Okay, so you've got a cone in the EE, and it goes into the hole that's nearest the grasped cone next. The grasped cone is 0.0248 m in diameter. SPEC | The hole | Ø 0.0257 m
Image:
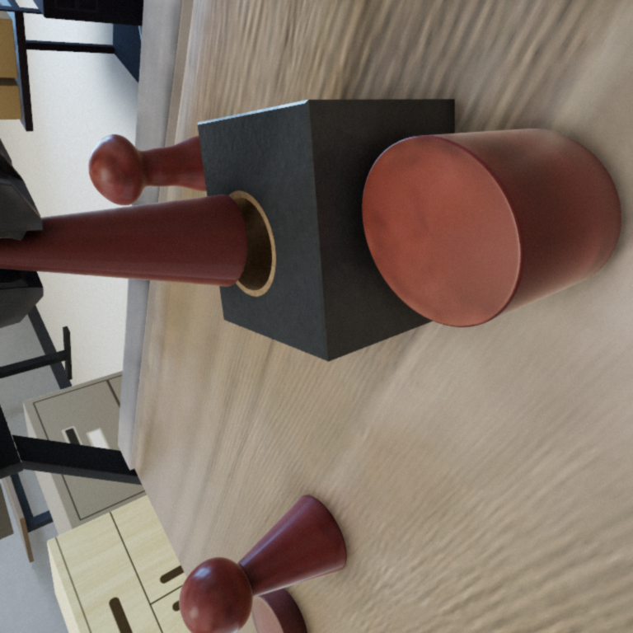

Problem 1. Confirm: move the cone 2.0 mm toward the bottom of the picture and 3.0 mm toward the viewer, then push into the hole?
No. Tilt the cone's rear end 8.0° toward the bottom of the picture, pivoting on its leading end. Then make that move, and guide it straight in.

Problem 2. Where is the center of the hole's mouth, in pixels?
[245, 244]

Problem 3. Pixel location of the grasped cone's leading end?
[225, 241]

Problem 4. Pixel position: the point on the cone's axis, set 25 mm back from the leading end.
[133, 243]

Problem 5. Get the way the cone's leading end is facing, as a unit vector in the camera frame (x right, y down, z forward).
[0.79, -0.11, 0.61]

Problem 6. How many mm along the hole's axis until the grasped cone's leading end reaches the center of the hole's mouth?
4.4 mm

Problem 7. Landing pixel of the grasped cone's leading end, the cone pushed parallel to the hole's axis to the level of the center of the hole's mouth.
[238, 238]

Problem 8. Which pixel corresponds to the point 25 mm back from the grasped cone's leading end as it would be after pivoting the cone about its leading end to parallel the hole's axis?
[135, 257]
